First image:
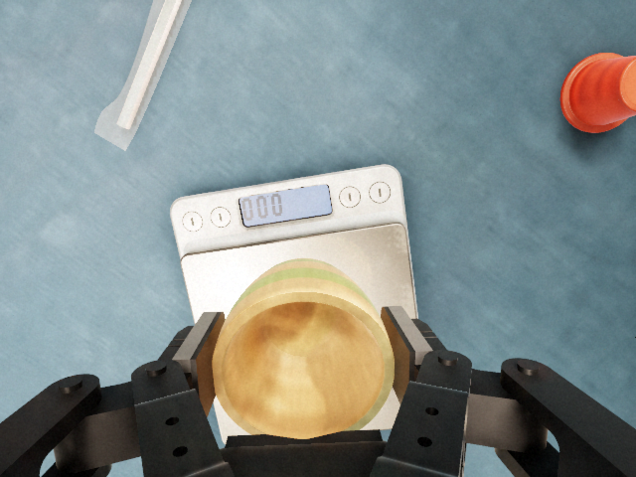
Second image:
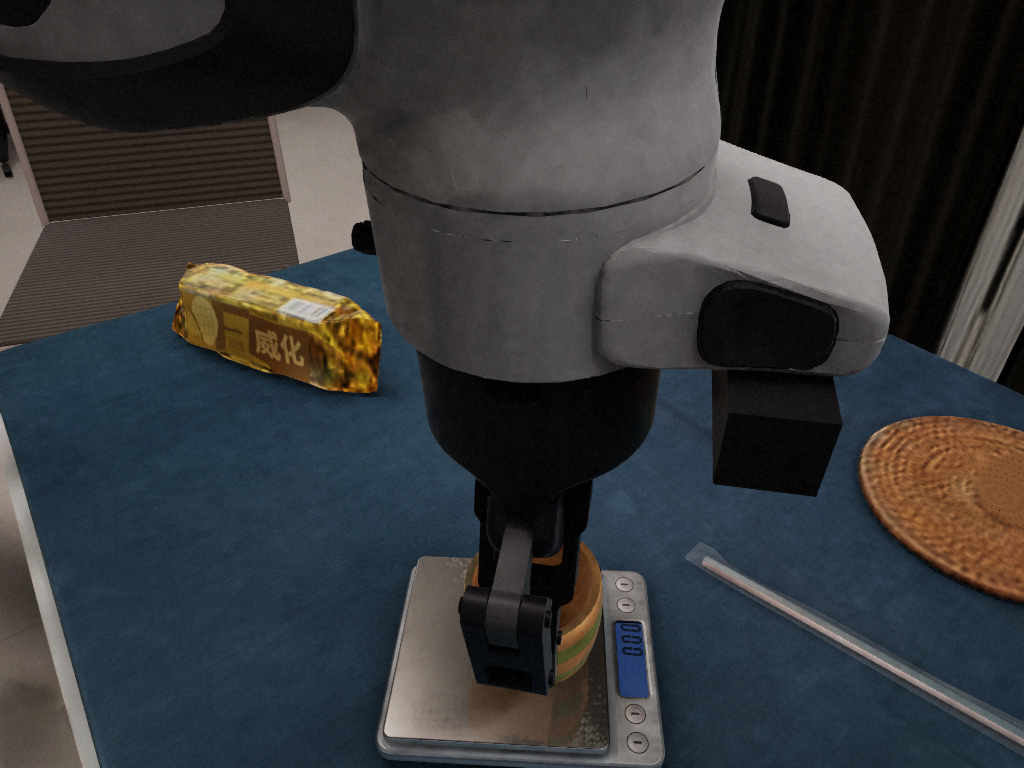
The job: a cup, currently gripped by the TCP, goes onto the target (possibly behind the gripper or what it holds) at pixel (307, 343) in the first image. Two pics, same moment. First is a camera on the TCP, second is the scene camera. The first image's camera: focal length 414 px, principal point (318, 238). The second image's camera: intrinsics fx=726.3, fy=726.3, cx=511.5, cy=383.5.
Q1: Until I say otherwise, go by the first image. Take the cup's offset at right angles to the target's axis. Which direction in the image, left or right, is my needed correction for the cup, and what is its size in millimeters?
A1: Right, 4.6 mm
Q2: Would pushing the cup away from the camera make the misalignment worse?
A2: No
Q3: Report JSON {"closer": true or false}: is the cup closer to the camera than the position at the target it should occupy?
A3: {"closer": true}
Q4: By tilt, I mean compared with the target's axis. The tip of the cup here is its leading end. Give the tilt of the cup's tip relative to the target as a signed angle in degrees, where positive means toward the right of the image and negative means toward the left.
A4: -6°
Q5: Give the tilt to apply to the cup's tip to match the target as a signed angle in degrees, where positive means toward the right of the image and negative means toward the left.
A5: +6°
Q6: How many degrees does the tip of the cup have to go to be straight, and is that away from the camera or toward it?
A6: 4°, away from the camera
